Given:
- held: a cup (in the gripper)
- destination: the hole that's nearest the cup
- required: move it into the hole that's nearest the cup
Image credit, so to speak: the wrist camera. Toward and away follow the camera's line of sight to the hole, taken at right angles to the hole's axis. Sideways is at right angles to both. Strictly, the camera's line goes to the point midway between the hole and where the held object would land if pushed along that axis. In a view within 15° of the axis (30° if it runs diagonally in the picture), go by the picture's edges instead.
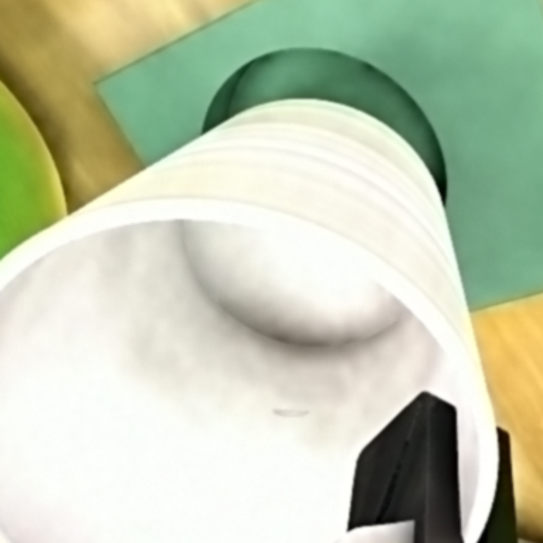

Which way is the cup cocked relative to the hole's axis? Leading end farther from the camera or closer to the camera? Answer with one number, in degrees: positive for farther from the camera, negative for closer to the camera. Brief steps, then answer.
If it were straight, the cup would be seen about 34° from end-on
It's seen about 23° from end-on
Its tail end leans 34 - 23 = 11° closer to the camera, so its leading end points farther from the camera
So: 11

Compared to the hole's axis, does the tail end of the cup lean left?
No

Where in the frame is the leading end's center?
(311, 233)

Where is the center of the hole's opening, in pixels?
(320, 177)

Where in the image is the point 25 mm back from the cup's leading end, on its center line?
(293, 278)

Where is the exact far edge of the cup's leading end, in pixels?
(242, 328)

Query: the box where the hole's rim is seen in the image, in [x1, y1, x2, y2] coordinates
[200, 48, 445, 286]

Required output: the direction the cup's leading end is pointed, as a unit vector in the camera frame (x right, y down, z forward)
[0.03, -0.39, 0.92]

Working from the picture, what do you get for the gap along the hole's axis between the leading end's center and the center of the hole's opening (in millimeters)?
23.3

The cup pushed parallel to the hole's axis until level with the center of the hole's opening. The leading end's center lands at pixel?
(339, 192)
